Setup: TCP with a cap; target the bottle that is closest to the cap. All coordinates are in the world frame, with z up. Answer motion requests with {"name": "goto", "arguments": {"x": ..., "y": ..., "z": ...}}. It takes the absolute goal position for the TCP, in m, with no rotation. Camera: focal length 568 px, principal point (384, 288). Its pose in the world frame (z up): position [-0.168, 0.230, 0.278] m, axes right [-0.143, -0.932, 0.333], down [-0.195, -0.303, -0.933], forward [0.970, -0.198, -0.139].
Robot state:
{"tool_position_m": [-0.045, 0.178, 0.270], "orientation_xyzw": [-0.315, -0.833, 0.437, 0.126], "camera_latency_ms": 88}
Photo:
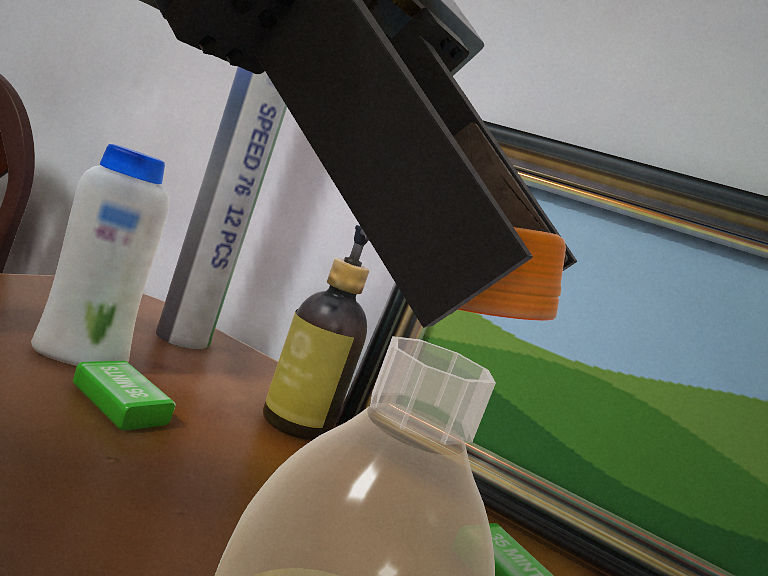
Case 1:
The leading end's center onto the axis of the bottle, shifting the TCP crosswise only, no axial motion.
{"name": "goto", "arguments": {"x": -0.047, "y": 0.184, "z": 0.270}}
